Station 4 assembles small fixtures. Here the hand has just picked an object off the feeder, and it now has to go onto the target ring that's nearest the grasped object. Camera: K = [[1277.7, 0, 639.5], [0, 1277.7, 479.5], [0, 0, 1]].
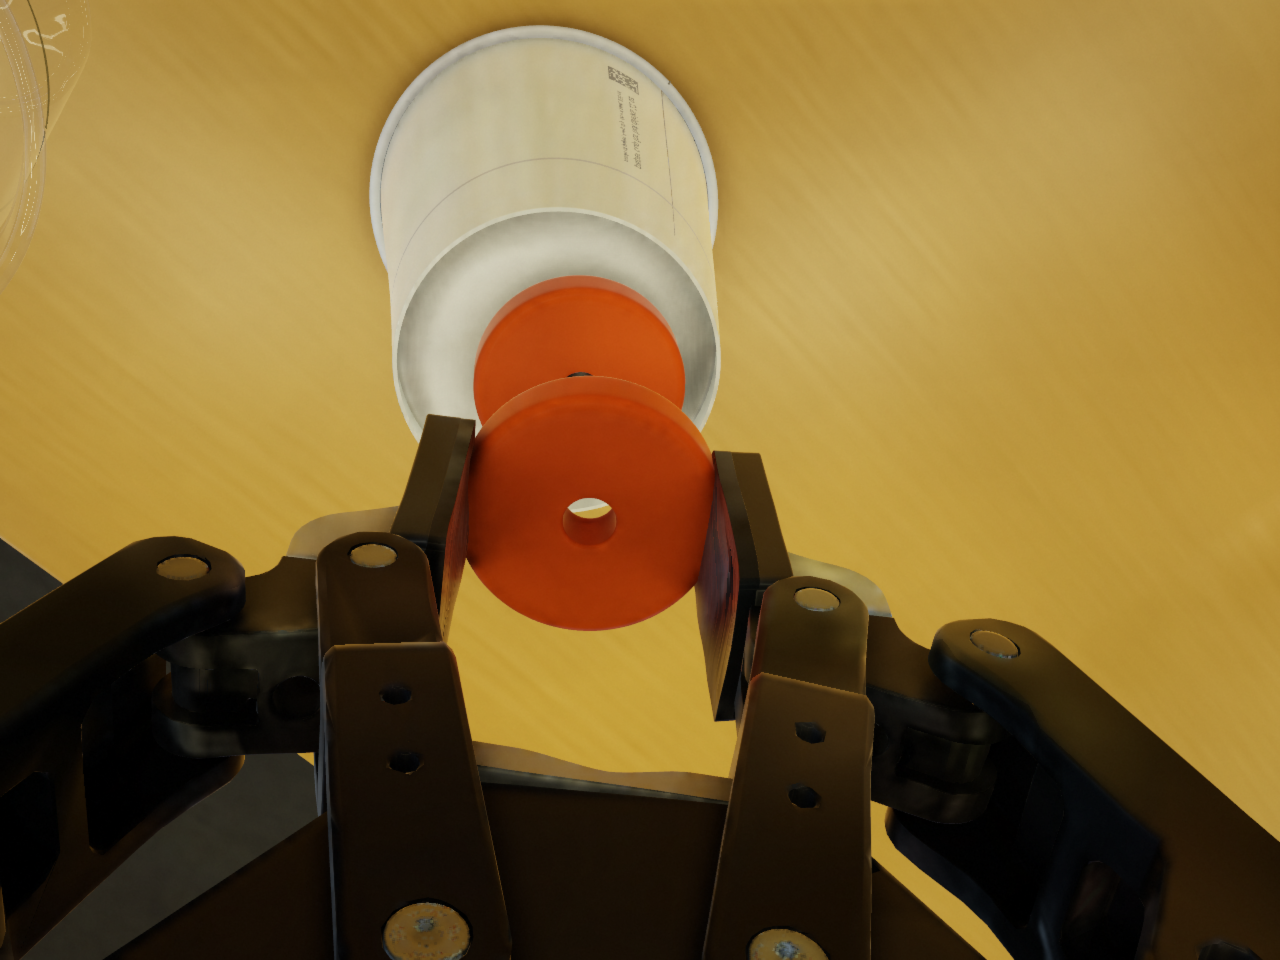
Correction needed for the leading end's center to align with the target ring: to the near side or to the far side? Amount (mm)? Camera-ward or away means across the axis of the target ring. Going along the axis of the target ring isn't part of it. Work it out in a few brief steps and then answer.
Leading end at [590, 491], target ring at [580, 392]
Gap along the axis ≈ 40.7 mm
Pushed straight on, it lands at [578, 382]
Its miss has a component of 10.3 px to the near side
Scale that way ≈ 5.26 px/mm
Offset = 10.3 / 5.26 = 2.0 mm
Answer: far side, 2.0 mm
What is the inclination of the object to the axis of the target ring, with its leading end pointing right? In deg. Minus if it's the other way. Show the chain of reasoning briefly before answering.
Leading end at [590, 491]
10 mm back along its center line: [589, 523]
If it were straight, that would be at [593, 524]
The difference has a component of 4.2 px left
At about 7.17 px/mm, that's 4.2 / 7.17 = 0.6 mm
Its back end leans asin(0.6 / 10) = 3° that way, so its leading end points right
Answer: 3
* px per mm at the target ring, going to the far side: 5.2
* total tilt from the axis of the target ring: 4 degrees
